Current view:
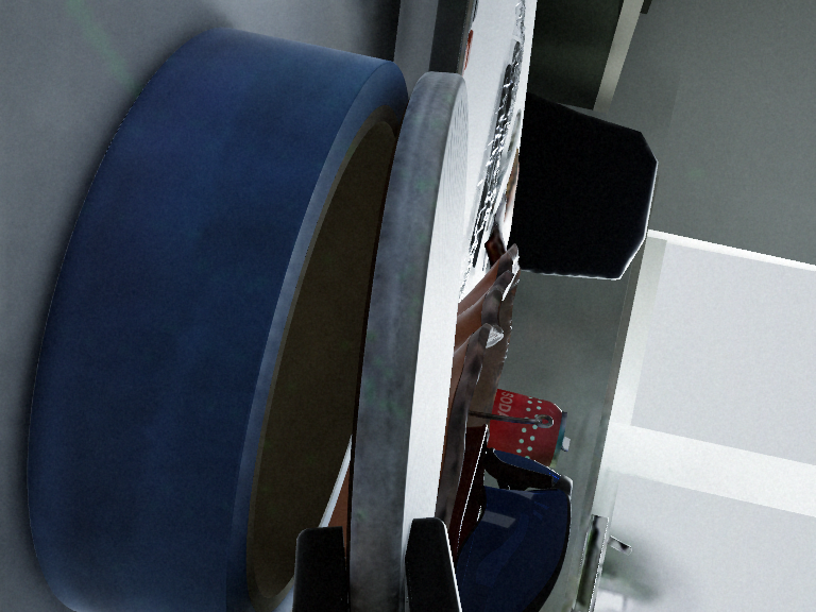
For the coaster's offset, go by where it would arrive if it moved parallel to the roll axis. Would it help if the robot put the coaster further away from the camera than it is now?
No
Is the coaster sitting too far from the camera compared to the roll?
Yes
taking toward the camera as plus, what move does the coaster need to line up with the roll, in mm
+16 mm
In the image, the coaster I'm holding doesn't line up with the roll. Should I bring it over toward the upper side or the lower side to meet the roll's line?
lower
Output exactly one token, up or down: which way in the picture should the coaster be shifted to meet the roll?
down
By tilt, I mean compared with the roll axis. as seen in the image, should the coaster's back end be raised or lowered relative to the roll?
it should be lowered.
